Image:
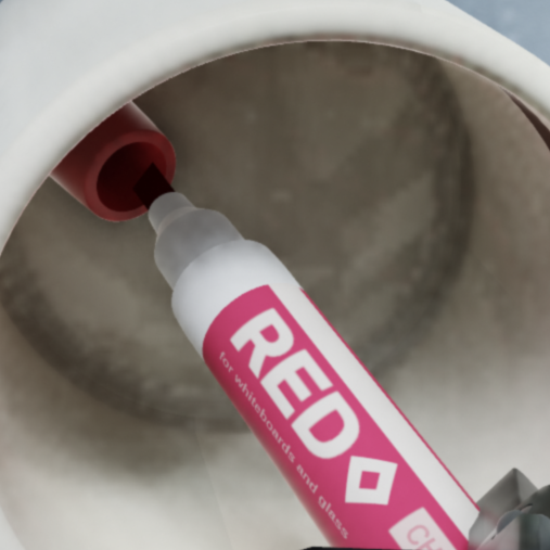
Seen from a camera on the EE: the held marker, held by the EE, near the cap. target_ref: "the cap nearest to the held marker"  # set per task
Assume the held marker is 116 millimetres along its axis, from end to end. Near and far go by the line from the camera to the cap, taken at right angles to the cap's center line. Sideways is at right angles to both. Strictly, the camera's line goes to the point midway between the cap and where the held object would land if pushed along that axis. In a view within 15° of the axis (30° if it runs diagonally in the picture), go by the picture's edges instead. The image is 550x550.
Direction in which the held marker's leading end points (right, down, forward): [-0.56, -0.68, 0.47]
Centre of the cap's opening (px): (132,177)

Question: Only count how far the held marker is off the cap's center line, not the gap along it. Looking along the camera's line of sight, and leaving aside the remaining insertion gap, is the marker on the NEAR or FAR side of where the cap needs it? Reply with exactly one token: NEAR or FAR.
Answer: NEAR
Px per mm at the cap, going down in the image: 6.4

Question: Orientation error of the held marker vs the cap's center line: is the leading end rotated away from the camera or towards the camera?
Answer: Away

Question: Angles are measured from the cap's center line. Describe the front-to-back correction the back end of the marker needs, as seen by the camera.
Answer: Leaning away from the camera
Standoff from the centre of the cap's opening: 13.3 mm
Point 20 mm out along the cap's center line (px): (205,246)
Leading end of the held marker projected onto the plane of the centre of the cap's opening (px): (99,130)
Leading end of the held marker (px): (148,176)
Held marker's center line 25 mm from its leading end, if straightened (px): (249,271)
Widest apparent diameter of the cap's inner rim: 79 px
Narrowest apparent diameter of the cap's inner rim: 59 px
